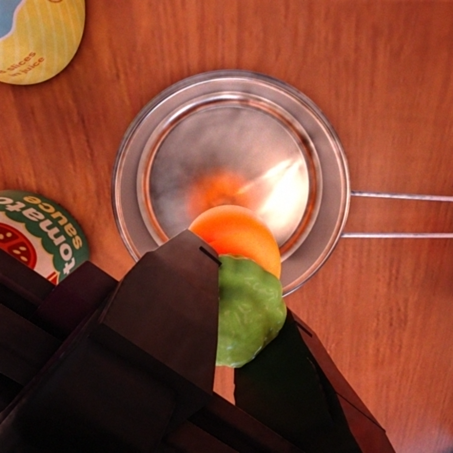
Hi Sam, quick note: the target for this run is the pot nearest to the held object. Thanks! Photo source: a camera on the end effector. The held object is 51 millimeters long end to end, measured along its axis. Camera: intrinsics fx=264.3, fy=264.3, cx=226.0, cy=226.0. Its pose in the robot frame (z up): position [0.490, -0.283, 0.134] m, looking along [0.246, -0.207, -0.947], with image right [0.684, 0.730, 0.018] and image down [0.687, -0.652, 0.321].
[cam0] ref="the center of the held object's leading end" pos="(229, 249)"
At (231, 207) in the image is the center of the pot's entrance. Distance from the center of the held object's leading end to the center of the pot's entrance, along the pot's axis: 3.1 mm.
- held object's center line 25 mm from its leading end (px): (229, 279)
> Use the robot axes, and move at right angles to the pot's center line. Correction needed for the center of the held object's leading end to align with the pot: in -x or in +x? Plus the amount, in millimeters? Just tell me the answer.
-x, 11.8 mm
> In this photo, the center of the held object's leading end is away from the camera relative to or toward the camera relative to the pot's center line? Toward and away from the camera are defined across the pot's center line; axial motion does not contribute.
away
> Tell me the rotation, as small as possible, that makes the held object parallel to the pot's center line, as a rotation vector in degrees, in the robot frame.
[0, 1, 0]
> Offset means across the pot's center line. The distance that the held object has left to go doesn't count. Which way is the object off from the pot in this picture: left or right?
left
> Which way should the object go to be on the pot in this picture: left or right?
right
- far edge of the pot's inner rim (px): (241, 304)
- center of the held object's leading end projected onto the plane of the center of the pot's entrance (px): (228, 246)
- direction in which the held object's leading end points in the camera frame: [0.00, -0.31, 0.95]
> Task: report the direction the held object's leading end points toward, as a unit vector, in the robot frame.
[0.02, 0.01, -1.00]
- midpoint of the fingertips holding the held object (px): (228, 297)
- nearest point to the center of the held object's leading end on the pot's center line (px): (232, 209)
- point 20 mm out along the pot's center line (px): (234, 221)
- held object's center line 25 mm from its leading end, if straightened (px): (231, 279)
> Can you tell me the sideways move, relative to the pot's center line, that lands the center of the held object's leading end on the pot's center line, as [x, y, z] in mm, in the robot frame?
[-11.8, 12.8, 0.0]
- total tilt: 1°
